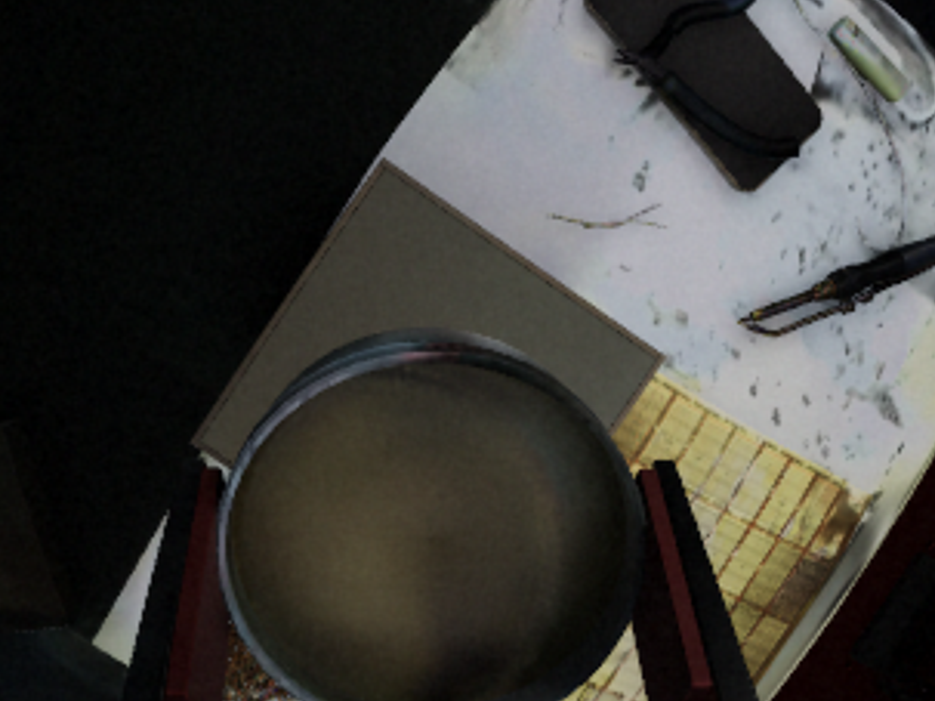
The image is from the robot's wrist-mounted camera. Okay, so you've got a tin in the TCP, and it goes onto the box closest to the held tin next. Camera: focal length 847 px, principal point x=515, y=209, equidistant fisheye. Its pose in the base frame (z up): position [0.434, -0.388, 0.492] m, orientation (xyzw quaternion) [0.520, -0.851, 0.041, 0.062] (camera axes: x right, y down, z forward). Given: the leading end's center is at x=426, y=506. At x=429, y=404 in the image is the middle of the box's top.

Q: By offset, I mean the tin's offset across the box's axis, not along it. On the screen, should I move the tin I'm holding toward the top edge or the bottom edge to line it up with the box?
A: bottom
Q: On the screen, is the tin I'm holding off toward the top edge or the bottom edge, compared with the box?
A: top
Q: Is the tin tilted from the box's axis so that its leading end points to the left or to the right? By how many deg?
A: 0.8° right
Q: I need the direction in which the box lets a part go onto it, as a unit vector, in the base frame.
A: [0.00, 0.00, -1.00]
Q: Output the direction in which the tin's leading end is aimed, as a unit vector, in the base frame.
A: [0.00, -0.01, -1.00]
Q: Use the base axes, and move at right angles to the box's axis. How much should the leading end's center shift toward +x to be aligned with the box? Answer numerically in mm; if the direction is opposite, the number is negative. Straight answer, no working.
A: -18.5
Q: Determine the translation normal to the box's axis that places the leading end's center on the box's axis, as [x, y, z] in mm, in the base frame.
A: [-18.5, 0.1, 0.0]
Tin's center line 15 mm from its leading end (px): x=429, y=535
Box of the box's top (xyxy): [187, 155, 668, 622]
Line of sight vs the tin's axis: 19.9°
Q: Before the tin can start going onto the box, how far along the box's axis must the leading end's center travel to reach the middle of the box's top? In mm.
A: Hard to tell from nearly end-on: probably 133 to 167 mm. A side view would settle it.
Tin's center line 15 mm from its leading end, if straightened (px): x=431, y=535
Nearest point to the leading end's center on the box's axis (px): x=471, y=582
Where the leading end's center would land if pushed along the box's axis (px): x=407, y=362
